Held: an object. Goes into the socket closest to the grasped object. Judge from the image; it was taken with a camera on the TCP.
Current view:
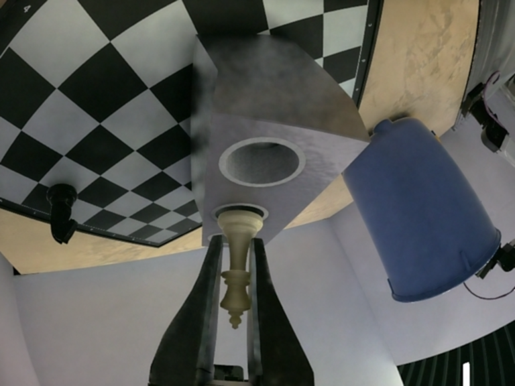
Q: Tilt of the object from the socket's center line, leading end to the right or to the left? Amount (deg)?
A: right, 3.8°
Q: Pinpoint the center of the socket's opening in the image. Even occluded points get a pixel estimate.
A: (239, 215)
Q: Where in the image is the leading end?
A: (240, 219)
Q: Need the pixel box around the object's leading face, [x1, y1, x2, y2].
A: [218, 209, 262, 227]
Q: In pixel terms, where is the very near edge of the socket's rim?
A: (239, 205)
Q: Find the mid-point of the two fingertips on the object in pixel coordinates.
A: (239, 247)
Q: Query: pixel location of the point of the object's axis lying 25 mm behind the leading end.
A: (238, 261)
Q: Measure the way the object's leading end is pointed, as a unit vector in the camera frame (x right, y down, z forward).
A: [0.02, -0.87, 0.49]
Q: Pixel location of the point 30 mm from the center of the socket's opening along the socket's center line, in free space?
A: (240, 266)
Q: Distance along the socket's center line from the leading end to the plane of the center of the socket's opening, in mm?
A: 2.6 mm
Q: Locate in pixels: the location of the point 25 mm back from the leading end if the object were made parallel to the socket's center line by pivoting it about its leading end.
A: (241, 261)
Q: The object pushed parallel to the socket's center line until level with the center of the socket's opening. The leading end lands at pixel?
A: (240, 215)
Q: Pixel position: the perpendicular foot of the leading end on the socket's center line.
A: (239, 219)
